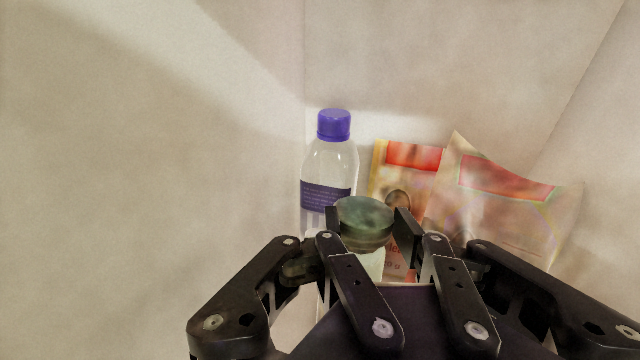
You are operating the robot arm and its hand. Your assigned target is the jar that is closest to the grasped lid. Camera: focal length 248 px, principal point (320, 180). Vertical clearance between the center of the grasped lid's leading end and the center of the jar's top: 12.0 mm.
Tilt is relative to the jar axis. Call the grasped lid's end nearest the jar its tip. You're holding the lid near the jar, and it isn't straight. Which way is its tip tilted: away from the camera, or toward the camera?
toward

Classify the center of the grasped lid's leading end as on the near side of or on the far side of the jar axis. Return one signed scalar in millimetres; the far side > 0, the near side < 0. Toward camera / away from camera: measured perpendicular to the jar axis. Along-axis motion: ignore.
-5

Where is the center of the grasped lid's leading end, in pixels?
(359, 229)

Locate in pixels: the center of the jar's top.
(358, 235)

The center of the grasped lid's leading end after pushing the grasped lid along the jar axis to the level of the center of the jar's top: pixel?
(357, 241)

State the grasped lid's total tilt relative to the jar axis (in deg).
8
